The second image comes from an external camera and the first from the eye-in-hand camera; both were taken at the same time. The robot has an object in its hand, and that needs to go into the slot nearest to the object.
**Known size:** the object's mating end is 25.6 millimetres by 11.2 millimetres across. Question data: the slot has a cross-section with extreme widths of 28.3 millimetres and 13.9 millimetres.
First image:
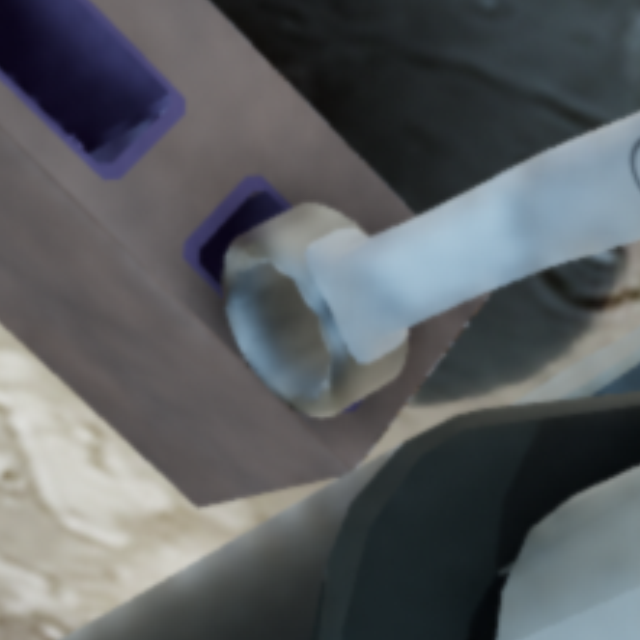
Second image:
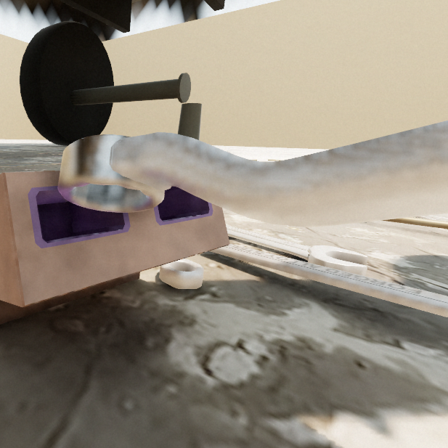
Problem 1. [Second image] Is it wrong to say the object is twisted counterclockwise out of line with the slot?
Yes
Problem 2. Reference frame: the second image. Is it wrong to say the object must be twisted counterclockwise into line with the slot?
No
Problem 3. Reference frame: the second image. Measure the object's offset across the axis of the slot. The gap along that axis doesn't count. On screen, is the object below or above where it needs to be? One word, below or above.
above
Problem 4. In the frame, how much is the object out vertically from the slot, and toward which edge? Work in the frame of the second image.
6.2 mm, toward the top edge
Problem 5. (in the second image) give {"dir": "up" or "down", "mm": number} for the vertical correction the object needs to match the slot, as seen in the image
{"dir": "down", "mm": 6.2}
